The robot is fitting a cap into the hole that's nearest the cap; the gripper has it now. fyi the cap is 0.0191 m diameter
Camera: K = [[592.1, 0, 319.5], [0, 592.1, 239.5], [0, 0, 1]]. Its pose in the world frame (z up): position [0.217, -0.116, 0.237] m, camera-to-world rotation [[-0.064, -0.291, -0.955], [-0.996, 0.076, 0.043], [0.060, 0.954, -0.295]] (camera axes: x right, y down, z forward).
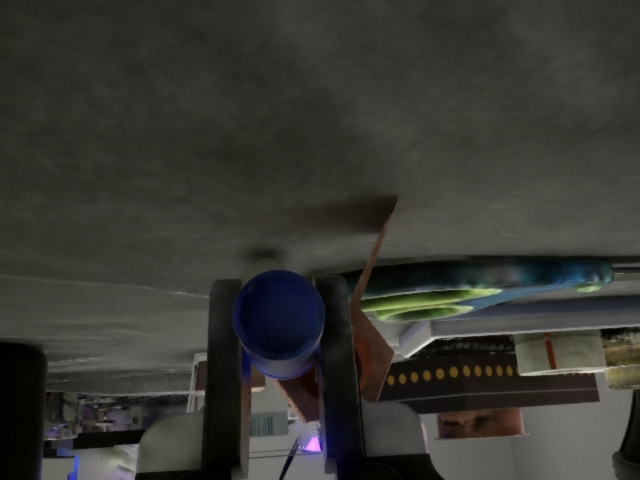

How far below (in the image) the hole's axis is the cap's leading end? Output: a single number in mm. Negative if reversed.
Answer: -4.6

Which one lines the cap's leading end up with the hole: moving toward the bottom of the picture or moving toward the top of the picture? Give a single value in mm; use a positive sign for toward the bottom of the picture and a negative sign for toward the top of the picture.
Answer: 4.6

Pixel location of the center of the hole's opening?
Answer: (332, 360)

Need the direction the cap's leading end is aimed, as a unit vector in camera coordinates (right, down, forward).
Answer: [-0.04, 0.31, 0.95]

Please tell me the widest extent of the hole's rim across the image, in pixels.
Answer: 81 px

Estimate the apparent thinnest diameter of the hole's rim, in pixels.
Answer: 79 px

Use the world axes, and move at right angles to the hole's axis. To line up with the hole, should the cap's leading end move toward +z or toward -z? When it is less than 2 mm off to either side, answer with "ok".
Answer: +z

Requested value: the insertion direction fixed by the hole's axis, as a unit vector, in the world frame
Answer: [-0.99, 0.12, 0.00]

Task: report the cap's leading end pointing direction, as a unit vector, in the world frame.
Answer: [-0.99, 0.10, 0.01]

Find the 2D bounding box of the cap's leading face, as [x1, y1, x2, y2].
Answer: [244, 302, 321, 379]

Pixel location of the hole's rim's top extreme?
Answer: (332, 320)

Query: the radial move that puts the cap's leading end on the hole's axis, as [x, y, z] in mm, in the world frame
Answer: [-1.5, -11.9, 5.3]

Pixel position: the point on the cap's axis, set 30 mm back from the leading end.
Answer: (280, 318)

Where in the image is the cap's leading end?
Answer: (283, 340)

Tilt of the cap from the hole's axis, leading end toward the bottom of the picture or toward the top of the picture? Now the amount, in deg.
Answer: Down, 0.4°

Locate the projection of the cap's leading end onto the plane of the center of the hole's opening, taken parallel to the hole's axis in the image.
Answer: (283, 341)
